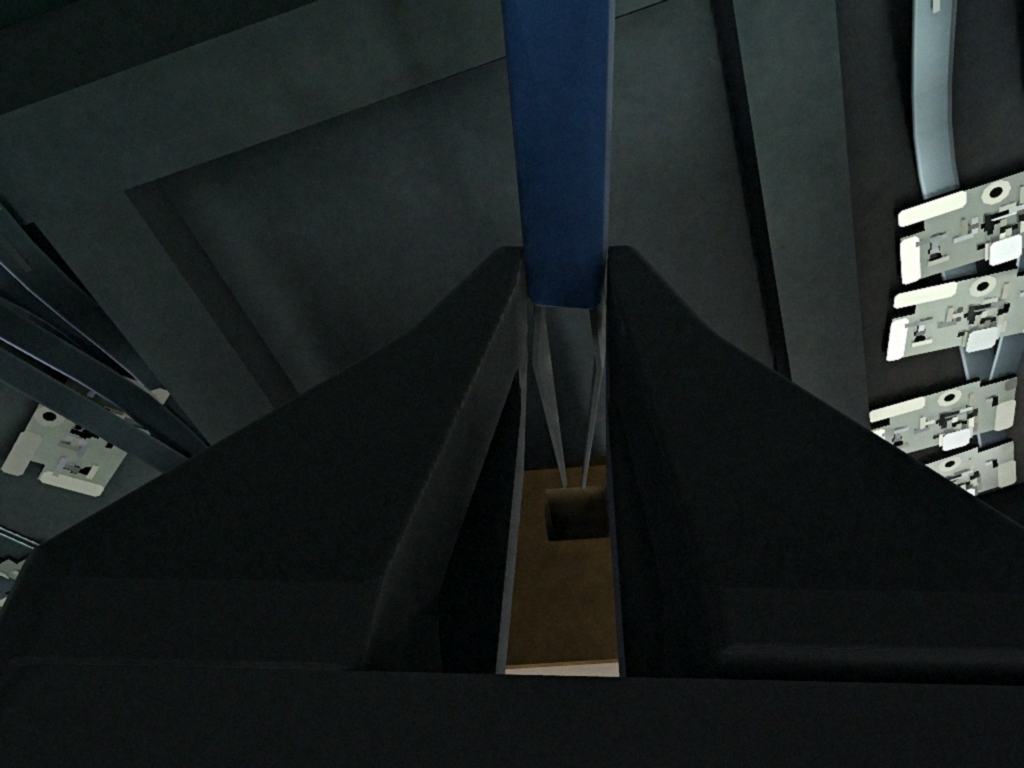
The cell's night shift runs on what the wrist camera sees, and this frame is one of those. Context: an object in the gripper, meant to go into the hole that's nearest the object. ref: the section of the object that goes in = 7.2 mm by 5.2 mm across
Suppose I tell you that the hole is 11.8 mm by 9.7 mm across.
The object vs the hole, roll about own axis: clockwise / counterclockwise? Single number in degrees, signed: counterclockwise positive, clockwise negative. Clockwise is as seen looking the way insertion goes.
-9

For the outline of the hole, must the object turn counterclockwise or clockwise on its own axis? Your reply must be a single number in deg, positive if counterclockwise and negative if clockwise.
9

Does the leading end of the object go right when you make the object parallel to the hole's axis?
Yes

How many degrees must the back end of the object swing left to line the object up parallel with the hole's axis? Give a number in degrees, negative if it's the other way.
2

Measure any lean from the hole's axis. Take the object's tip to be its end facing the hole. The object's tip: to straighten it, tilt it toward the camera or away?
Away, by 4°.

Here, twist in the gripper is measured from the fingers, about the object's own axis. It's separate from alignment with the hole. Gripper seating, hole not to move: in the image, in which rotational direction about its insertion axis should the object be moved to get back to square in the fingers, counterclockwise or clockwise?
Counterclockwise

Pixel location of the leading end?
(574, 485)

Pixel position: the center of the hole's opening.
(577, 513)

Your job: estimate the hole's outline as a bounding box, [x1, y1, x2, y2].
[543, 484, 611, 541]

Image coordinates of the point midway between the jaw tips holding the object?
(566, 294)

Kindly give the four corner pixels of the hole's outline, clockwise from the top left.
(543, 489), (607, 484), (611, 537), (546, 541)

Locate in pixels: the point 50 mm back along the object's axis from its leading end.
(570, 339)

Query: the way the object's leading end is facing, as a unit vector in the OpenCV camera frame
[0.06, 0.45, 0.89]

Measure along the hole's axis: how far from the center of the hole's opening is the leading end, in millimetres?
17.0 mm

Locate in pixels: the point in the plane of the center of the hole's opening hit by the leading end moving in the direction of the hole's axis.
(577, 513)

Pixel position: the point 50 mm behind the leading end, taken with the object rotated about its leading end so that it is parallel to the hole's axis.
(561, 367)
